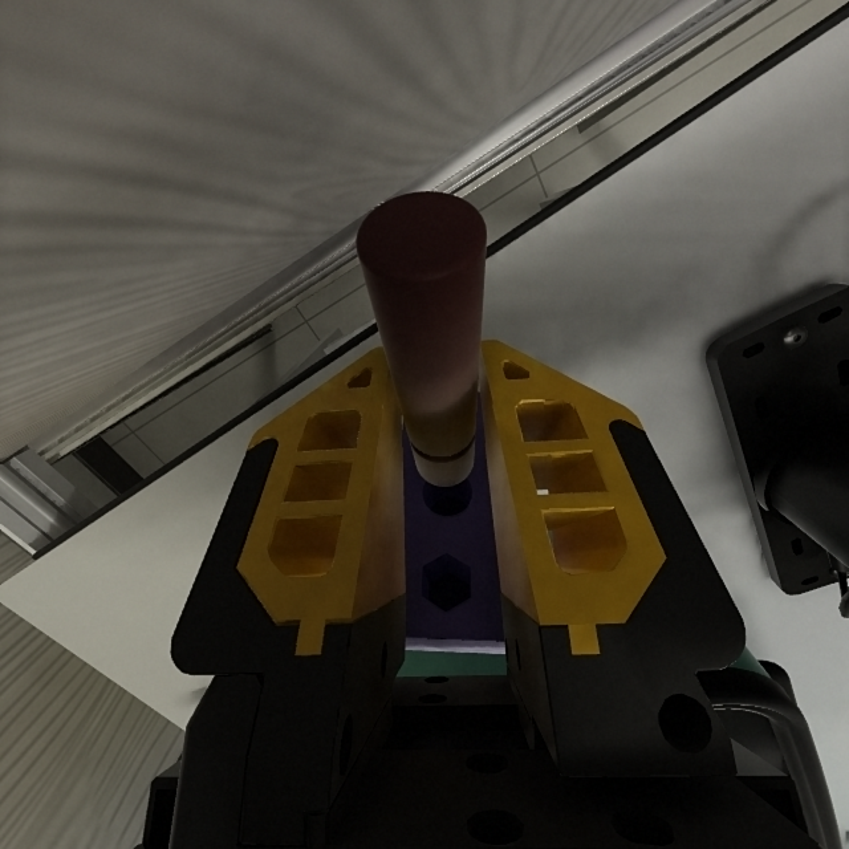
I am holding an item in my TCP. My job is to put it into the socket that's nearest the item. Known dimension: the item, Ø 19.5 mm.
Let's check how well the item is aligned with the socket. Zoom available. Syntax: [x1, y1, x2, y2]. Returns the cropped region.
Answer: [270, 270, 610, 610]
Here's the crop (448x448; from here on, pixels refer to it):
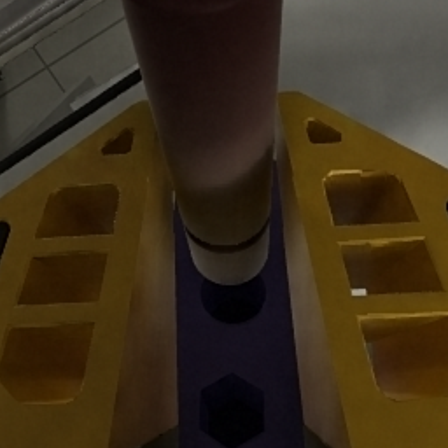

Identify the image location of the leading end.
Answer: (229, 250)

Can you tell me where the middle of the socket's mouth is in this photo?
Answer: (233, 292)

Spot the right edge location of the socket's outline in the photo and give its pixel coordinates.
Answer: (266, 289)

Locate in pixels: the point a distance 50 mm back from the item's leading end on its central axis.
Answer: (218, 139)

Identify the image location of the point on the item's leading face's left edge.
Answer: (191, 253)

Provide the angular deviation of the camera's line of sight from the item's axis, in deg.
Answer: 22.6 degrees

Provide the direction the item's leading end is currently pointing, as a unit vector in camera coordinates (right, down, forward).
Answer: [0.09, 0.46, 0.88]

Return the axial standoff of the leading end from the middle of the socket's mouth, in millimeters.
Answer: 31.6 mm

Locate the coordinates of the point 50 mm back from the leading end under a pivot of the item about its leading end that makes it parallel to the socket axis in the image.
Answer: (217, 117)

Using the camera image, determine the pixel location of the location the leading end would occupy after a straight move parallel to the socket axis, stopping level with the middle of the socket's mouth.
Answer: (234, 298)

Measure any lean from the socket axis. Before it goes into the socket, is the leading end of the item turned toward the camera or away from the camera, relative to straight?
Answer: away

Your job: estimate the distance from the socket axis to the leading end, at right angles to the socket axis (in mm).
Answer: 2.3 mm
